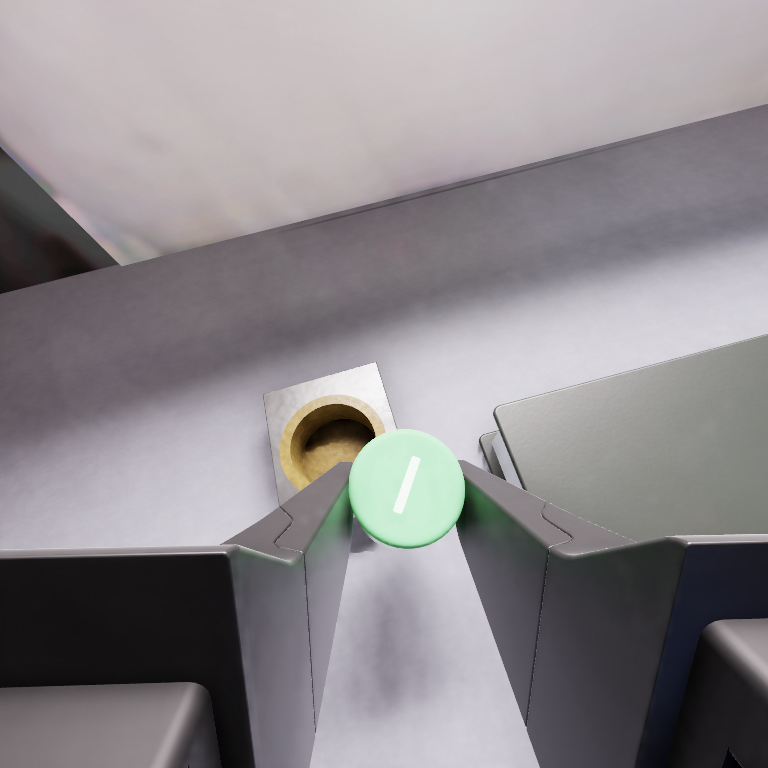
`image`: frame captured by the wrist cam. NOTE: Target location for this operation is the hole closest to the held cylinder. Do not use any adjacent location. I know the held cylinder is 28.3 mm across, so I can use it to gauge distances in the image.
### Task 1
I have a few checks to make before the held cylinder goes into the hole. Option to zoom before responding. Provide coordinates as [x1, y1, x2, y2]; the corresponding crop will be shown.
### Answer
[210, 318, 660, 768]
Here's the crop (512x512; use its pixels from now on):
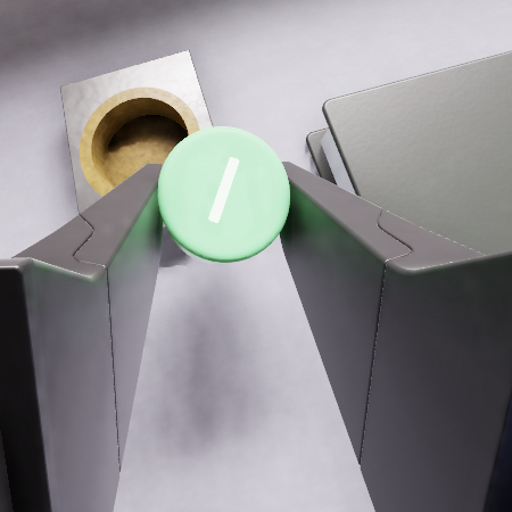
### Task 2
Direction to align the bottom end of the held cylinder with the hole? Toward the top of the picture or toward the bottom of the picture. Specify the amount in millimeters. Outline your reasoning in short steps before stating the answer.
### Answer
Leading end at [216, 207], hole at [139, 143]
Gap along the axis ≈ 15.1 mm
Pushed straight in, it lands at [218, 215]
Its miss has a component of 73.3 px toward the bottom of the picture
Scale that way ≈ 3.17 px/mm
Offset = 73.3 / 3.17 = 23.1 mm
Answer: 23.1 mm up
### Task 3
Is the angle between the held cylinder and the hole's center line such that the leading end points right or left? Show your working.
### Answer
Leading end at [216, 207]
20 mm back along its center line: [221, 195]
If it were straight, that would be at [213, 193]
The difference has a component of 8.4 px right
At about 4.37 px/mm, that's 8.4 / 4.37 = 1.9 mm
Its tail end leans asin(1.9 / 20) = 5° that way, so its leading end points left
Answer: left
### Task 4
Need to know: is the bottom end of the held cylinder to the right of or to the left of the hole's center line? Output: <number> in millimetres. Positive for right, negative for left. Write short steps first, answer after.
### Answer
Leading end at [216, 207], hole at [139, 143]
Gap along the axis ≈ 15.1 mm
Pushed straight in, it lands at [218, 215]
Its miss has a component of 80.1 px right
Scale that way ≈ 3.13 px/mm
Offset = 80.1 / 3.13 = 25.6 mm
Answer: +25.6
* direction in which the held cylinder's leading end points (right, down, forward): [-0.02, 0.42, 0.91]
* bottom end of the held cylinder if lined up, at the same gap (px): [129, 128]
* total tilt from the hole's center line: 6°
